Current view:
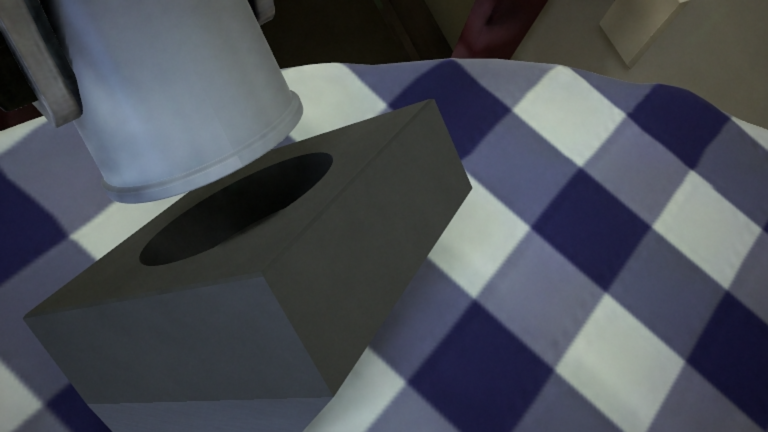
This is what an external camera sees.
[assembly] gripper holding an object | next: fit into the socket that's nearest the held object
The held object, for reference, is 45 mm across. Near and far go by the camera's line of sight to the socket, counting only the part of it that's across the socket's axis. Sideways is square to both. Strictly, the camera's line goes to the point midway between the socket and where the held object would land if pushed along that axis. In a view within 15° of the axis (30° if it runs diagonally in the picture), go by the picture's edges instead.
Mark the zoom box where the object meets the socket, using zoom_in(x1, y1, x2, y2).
zoom_in(0, 0, 420, 420)
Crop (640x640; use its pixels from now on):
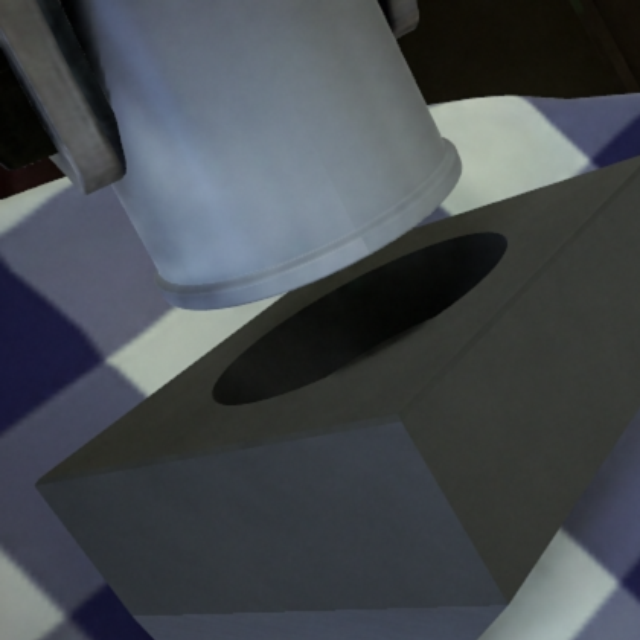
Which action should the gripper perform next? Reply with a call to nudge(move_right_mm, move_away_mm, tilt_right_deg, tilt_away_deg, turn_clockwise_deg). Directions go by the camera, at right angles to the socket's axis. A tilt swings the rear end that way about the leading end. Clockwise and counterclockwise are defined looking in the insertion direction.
nudge(-0.5, 3.0, -3, 9, 0)
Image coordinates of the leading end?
(314, 223)
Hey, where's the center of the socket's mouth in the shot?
(361, 311)
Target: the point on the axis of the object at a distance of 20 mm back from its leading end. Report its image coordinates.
(247, 91)
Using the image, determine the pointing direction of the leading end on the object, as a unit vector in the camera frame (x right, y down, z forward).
[0.32, 0.82, 0.47]
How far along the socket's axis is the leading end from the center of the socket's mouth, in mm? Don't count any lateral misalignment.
15.1 mm
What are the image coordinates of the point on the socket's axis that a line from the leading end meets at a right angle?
(309, 222)
